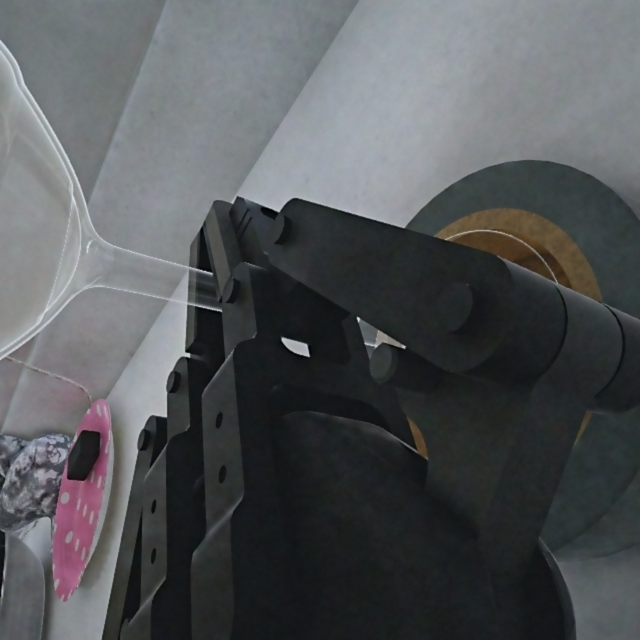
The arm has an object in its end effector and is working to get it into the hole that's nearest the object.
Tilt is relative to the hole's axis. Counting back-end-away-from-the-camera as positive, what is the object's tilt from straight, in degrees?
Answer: -2 degrees
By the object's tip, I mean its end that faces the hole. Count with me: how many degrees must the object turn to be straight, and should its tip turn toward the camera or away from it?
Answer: 2 degrees, toward the camera.
